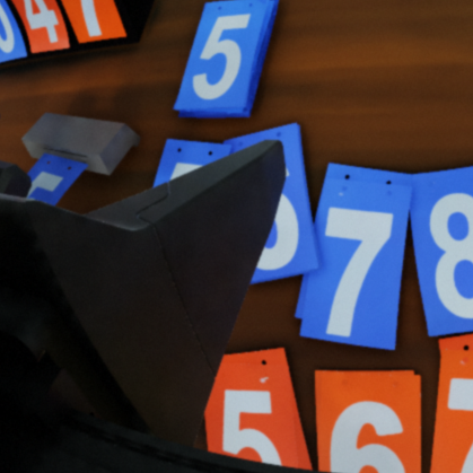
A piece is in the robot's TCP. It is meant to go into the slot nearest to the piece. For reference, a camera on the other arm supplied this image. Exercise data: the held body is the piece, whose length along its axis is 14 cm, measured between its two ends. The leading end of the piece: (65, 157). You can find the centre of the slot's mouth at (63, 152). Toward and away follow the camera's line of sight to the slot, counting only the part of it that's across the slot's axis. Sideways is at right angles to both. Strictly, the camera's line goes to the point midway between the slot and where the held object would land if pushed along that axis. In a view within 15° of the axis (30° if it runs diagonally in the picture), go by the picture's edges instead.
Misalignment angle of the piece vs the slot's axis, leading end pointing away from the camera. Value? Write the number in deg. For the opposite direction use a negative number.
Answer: -1
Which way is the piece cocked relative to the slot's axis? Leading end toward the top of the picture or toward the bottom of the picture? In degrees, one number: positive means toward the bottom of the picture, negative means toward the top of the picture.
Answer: 0
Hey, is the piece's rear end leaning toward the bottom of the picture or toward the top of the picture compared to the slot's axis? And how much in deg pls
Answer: 0°
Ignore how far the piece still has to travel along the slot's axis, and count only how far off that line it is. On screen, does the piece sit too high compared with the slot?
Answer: No
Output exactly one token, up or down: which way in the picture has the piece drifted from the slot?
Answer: down
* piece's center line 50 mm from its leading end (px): (37, 192)
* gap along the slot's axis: 2 mm
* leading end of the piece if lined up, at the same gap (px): (62, 153)
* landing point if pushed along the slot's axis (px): (66, 156)
